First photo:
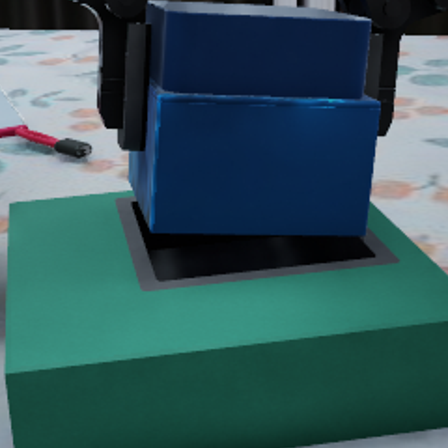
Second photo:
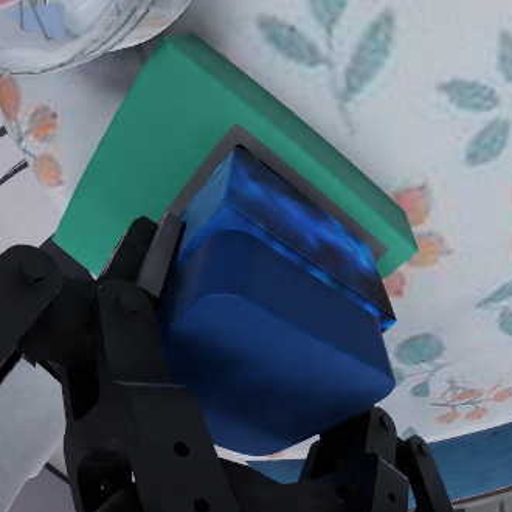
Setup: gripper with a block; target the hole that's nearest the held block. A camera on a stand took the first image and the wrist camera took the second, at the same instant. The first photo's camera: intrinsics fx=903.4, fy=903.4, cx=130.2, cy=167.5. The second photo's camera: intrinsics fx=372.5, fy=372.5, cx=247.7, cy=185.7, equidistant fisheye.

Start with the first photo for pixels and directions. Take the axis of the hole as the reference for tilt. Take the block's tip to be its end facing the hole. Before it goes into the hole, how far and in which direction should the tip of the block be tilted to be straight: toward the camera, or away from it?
6.3° away from the camera

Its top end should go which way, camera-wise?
Toward the camera.

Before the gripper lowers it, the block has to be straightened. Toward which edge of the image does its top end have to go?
Left

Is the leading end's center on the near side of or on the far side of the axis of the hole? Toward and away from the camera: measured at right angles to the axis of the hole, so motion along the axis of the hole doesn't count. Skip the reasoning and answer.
Far side

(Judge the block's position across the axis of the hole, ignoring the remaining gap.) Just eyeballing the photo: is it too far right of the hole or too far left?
It's too far left.

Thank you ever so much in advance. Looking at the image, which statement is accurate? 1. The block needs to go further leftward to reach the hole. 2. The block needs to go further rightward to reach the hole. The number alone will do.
2

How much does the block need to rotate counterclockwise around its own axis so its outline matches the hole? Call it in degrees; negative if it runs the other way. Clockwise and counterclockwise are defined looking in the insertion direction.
0.5
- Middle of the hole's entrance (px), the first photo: (242, 226)
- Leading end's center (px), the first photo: (236, 204)
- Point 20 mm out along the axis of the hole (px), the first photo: (240, 166)
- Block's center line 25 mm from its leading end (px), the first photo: (242, 126)
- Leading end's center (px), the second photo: (252, 257)
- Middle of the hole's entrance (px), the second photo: (254, 252)
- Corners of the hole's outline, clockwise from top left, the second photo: (238, 141), (371, 251), (265, 331), (150, 250)
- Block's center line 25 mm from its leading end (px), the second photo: (250, 304)
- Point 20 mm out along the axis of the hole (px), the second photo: (244, 285)
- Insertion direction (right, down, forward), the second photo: [0.19, -0.42, 0.89]
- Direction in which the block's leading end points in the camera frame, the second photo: [0.04, -0.44, 0.90]
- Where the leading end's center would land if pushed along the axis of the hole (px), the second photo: (255, 247)
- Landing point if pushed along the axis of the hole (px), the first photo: (236, 224)

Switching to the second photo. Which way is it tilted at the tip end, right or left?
left
